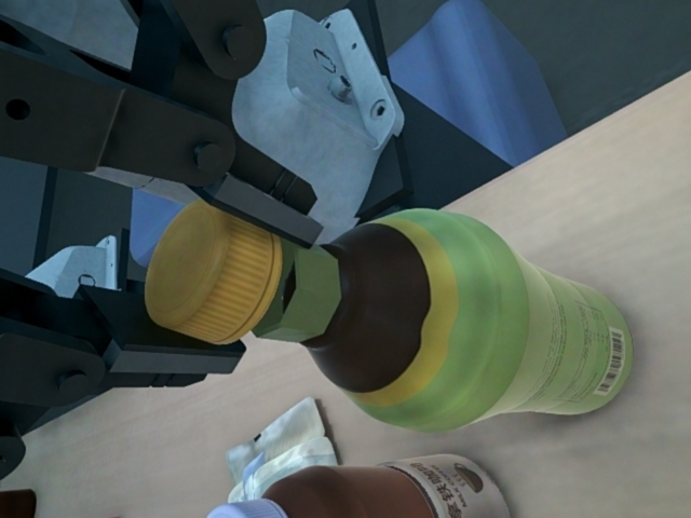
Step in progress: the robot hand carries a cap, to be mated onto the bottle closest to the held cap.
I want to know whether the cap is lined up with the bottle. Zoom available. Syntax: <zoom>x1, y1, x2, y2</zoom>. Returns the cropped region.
<zoom>140, 180, 330, 370</zoom>
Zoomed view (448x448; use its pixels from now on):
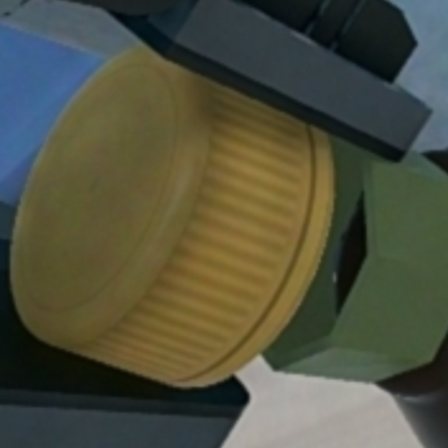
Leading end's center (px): (233, 237)
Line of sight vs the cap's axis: 57 degrees
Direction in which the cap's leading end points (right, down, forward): [0.64, 0.34, 0.69]
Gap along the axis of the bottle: 6.1 mm
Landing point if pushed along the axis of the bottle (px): (282, 248)

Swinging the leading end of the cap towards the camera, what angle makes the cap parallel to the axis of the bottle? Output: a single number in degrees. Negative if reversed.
+3

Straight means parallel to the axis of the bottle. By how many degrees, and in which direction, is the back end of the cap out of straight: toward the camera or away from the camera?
3°, toward the camera

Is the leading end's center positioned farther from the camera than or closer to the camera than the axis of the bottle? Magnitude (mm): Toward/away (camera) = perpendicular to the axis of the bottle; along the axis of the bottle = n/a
2.8 mm farther

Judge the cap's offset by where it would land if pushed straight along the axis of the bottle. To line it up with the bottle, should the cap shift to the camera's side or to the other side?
the camera's side

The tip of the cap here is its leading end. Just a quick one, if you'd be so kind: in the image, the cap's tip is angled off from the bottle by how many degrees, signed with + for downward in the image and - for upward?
+8°
